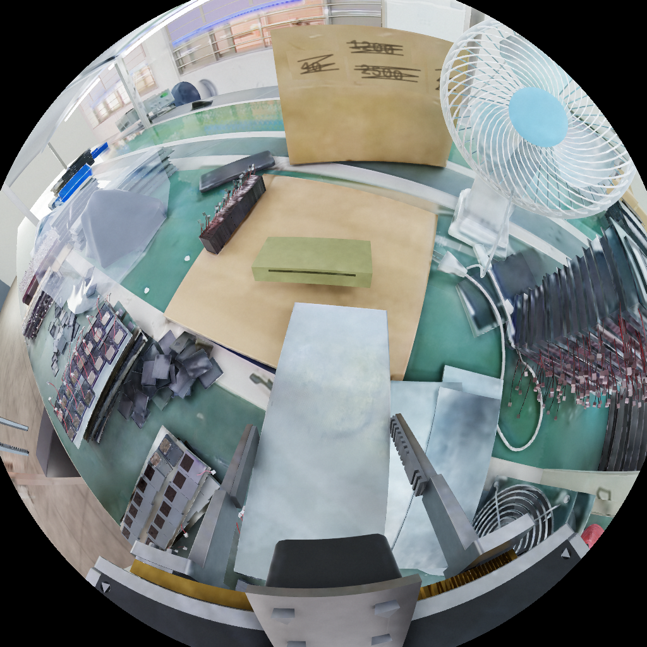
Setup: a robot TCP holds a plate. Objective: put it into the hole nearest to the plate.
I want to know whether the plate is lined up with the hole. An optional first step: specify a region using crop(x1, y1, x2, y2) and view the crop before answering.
crop(190, 210, 550, 570)
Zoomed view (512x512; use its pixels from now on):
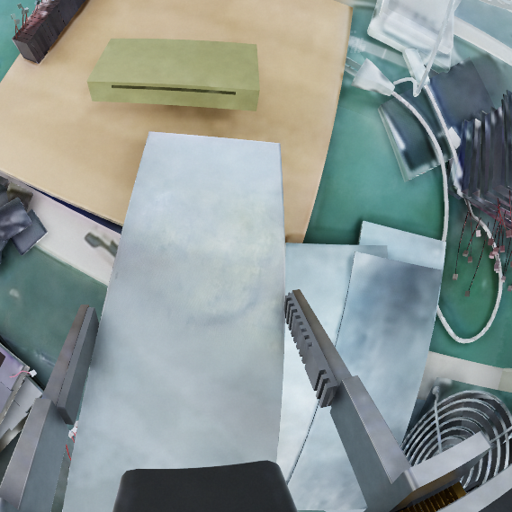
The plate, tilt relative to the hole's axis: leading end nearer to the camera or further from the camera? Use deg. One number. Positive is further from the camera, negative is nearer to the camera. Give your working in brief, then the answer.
If it were straight, the plate would be seen about 46° from end-on
It's seen about 46° from end-on
Its back end leans 46 - 46 = 0°
So: 0
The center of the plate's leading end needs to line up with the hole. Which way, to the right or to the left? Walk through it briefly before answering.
Leading end at [214, 137], hole at [172, 89]
Gap along the axis ≈ 27.3 mm
Pushed straight in, it lands at [217, 107]
Its miss has a component of 47.7 px to the right
Scale that way ≈ 1.56 px/mm
Offset = 47.7 / 1.56 = 30.6 mm
So: Left
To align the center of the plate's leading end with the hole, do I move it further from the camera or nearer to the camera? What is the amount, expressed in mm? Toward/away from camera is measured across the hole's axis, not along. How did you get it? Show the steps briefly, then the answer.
Leading end at [214, 137], hole at [172, 89]
Gap along the axis ≈ 27.3 mm
Pushed straight in, it lands at [217, 107]
Its miss has a component of 10.9 px further from the camera
Scale that way ≈ 1.19 px/mm
Offset = 10.9 / 1.19 = 9.2 mm
So: Nearer, 9.2 mm
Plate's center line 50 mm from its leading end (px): [206, 208]
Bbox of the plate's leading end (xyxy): [149, 131, 279, 144]
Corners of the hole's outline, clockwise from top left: [111, 85], [235, 91], [235, 94], [111, 88]
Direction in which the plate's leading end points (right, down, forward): [0.12, -0.76, 0.64]
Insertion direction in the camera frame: [0.12, -0.76, 0.63]
